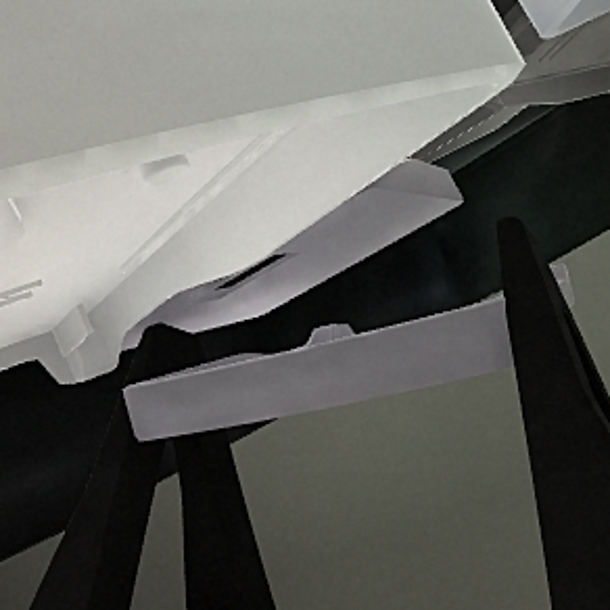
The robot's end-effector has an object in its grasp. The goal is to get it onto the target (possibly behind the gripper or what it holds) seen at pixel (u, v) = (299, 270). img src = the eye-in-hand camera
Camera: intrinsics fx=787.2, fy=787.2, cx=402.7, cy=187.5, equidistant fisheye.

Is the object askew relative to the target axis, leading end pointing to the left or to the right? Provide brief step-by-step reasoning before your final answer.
Leading end at (379, 317)
10 mm back along its center line: (392, 365)
If it were straight, that would be at (403, 361)
The difference has a component of 10.9 px to the left
At about 5.02 px/mm, that's 10.9 / 5.02 = 2.2 mm
Its tail end leans asin(2.2 / 10) = 13° that way, so its leading end points to the right
So: right

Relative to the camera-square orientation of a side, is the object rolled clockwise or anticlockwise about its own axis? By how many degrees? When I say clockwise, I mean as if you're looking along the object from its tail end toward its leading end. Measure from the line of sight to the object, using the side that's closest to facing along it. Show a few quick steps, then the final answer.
Across its leading end, its midline runs from (238, 351) to (542, 273)
Square to the camera, that would run from (217, 357) to (540, 272)
So it's rolled about 21° anticlockwise
So: 21° anticlockwise

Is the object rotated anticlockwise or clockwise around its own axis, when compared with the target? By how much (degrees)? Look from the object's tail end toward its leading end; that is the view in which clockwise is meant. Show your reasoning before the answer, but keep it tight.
Across its leading end, its midline runs from (238, 351) to (542, 273)
Matched to the target, that would run from (233, 352) to (544, 273)
So it's rolled about 3° anticlockwise
So: 3° anticlockwise

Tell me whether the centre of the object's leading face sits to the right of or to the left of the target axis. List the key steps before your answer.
Leading end at (379, 317), target at (299, 270)
Gap along the axis ≈ 17.4 mm
Pushed straight on, it lands at (339, 240)
Its miss has a component of 49.8 px to the right
Scale that way ≈ 4.75 px/mm
Offset = 49.8 / 4.75 = 10.5 mm
So: right

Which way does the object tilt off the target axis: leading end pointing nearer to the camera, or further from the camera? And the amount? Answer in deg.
3° nearer

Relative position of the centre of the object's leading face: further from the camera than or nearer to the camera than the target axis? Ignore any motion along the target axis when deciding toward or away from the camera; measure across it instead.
nearer
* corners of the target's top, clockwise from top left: (67, 365), (373, 185), (468, 200), (259, 316)
